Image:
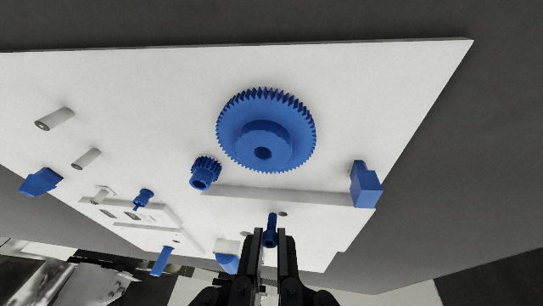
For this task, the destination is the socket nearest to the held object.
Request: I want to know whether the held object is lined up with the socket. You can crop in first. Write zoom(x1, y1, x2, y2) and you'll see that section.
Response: zoom(240, 160, 340, 260)
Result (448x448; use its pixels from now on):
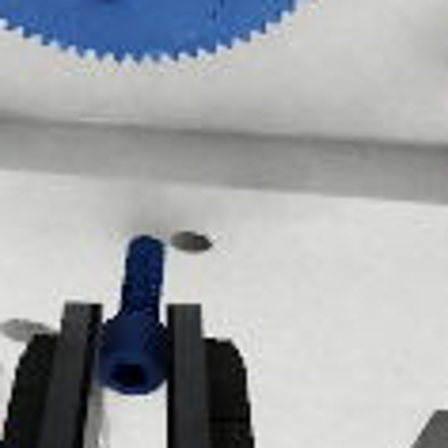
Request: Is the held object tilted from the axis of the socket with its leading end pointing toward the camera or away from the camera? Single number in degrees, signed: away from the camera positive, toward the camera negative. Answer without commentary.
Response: +15
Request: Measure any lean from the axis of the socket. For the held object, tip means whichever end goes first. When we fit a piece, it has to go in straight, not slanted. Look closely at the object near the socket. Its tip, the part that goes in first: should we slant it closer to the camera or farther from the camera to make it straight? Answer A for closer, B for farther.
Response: A
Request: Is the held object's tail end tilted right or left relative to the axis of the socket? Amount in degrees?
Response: 0°
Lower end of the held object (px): [146, 247]
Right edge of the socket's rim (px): [212, 245]
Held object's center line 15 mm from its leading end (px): [139, 309]
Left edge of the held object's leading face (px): [127, 245]
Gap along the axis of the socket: 2.1 mm
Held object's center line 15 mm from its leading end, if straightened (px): [138, 320]
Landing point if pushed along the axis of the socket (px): [148, 238]
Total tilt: 15°
